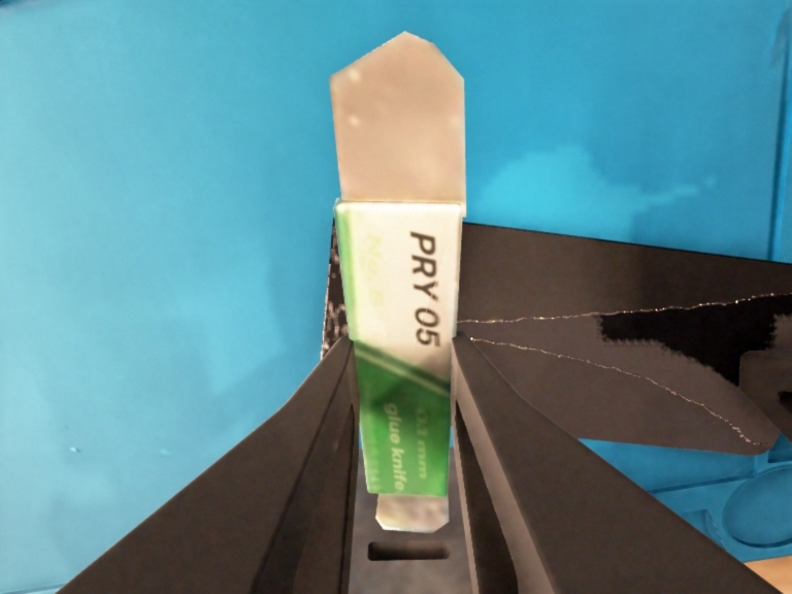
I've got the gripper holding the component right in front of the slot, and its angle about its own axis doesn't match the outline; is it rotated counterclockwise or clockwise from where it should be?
It's rotated 3° clockwise from where it should be.
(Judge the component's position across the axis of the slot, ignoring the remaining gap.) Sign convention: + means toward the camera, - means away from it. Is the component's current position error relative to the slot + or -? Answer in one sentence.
The error is -.
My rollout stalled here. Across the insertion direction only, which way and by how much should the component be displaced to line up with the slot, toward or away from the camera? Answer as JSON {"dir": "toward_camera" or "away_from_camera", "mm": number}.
{"dir": "toward_camera", "mm": 2.6}
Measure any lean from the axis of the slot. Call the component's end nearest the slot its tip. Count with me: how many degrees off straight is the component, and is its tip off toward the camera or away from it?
9 degrees, away from the camera.
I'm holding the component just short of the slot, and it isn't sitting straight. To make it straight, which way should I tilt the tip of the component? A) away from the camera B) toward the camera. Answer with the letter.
B
